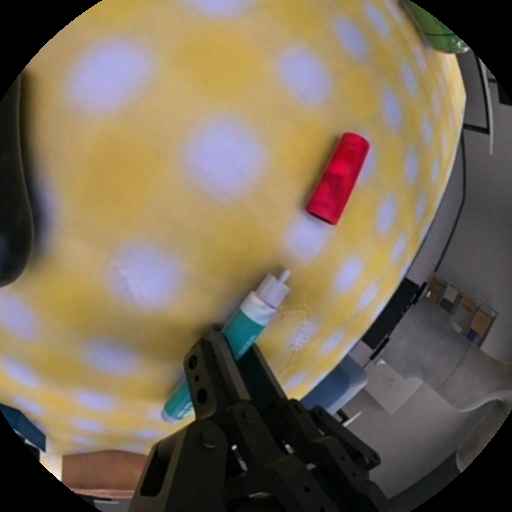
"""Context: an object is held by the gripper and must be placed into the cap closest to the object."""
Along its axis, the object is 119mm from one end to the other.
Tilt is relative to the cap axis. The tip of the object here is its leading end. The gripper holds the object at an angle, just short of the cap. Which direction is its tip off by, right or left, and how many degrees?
Right, 7.4 degrees
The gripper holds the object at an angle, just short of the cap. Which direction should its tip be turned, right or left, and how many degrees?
Left, 7.4 degrees
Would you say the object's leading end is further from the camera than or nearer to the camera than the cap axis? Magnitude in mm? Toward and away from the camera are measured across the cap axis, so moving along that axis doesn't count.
Unclear from this view: probably between 7.0 mm nearer and 13.0 mm further. I'd look again from closer, or from another side.
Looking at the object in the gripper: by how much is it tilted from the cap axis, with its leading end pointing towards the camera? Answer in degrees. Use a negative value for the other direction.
-12.7
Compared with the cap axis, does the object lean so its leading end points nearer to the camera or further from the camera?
further
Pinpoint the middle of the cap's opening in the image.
(319, 217)
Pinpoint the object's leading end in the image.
(289, 268)
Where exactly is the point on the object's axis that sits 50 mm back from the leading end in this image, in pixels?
(227, 350)
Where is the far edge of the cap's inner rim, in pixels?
(319, 218)
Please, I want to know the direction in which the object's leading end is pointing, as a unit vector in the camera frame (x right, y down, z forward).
[0.59, -0.81, -0.01]
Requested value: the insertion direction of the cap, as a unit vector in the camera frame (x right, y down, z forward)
[0.43, -0.88, -0.21]
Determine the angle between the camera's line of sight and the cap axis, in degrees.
84.3 degrees
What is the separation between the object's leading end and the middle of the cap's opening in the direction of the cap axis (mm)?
27.0 mm
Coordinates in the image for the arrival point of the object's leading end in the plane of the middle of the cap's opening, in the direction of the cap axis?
(316, 215)
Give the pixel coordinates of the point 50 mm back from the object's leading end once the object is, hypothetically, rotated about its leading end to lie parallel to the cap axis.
(243, 348)
